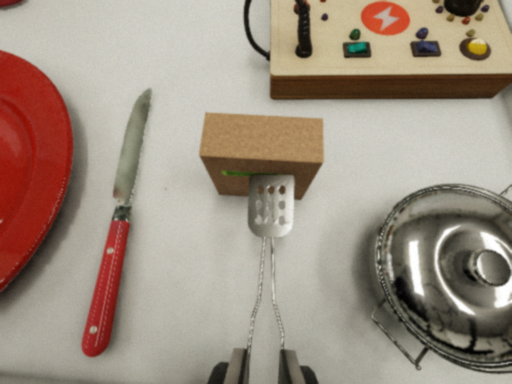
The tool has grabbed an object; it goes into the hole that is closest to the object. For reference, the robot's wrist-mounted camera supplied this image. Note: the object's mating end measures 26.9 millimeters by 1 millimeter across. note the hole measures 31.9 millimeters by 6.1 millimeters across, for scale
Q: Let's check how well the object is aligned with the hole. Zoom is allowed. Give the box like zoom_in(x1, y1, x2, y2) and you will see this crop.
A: zoom_in(170, 140, 410, 380)
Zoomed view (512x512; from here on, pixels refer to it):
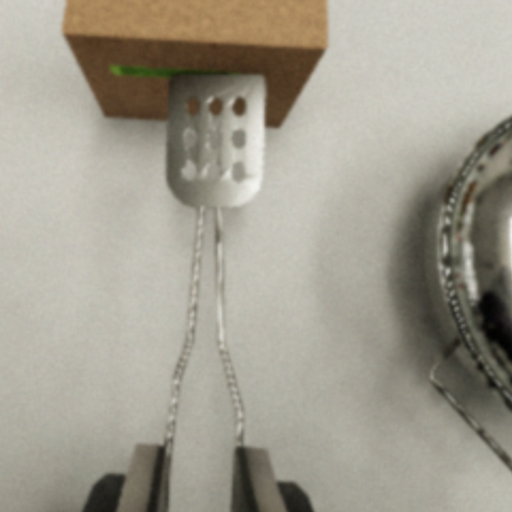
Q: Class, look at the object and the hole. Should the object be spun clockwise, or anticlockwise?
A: clockwise
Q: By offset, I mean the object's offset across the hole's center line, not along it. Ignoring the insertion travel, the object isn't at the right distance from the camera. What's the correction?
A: Move it farther from the camera.
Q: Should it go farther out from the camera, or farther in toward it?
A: Farther out from the camera, 3 mm.
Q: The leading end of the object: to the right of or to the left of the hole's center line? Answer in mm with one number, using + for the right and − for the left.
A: 12
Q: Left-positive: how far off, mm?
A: -12 mm
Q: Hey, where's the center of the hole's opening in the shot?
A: (175, 73)
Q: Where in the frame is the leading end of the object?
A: (217, 74)
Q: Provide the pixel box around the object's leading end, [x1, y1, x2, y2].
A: [170, 73, 264, 74]
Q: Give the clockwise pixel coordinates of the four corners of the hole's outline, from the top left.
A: (118, 66), (232, 72), (230, 80), (120, 74)
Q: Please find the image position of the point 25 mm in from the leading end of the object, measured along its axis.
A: (213, 161)
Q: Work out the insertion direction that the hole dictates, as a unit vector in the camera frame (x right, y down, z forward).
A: [0.07, -0.95, 0.31]
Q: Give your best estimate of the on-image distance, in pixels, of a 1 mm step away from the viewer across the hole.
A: 1.3
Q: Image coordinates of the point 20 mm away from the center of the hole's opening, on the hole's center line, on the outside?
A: (170, 141)
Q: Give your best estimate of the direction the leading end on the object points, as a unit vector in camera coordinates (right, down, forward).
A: [0.06, -0.94, 0.32]
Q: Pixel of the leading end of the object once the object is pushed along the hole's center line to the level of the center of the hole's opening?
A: (217, 72)
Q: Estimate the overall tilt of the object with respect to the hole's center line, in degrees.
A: 1
